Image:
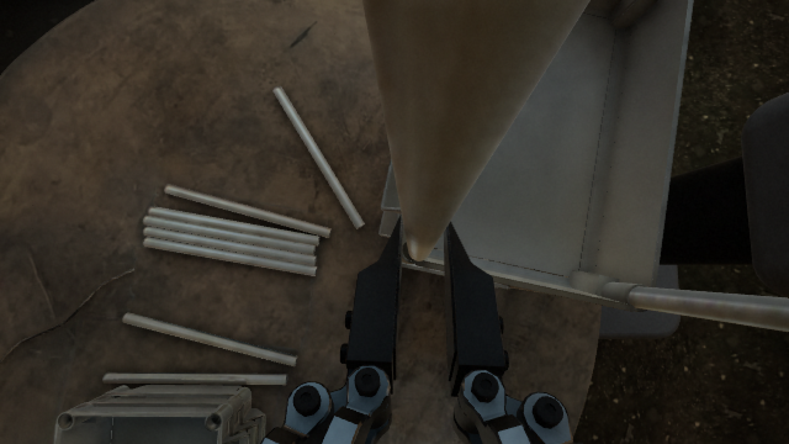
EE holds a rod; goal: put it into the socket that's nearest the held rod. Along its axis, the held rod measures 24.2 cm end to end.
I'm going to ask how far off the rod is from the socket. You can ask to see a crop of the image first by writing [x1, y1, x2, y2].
[370, 180, 500, 310]
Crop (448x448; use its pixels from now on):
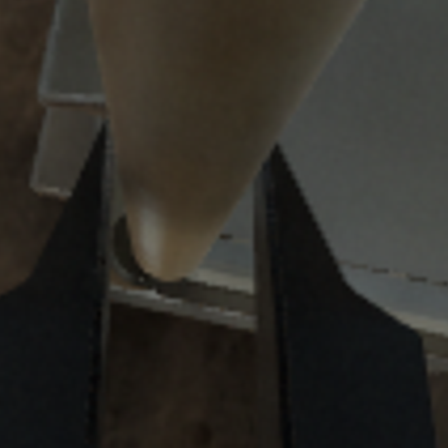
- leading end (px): [169, 242]
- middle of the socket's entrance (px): [151, 240]
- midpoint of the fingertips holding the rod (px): [185, 99]
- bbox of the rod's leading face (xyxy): [131, 203, 207, 280]
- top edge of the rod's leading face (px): [169, 203]
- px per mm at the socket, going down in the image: 5.3
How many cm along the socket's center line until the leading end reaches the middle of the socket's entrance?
Can't tell exactly from nearly end-on: probably 0.00 to 0.90 cm. A look from the side would help.
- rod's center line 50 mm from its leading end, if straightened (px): [205, 228]
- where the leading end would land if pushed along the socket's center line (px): [168, 242]
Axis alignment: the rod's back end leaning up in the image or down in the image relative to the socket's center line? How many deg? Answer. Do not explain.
up, 2.0°
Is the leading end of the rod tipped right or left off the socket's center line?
right
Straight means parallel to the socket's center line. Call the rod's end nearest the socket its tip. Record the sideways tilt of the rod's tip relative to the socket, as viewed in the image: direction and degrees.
Right, 5.4°
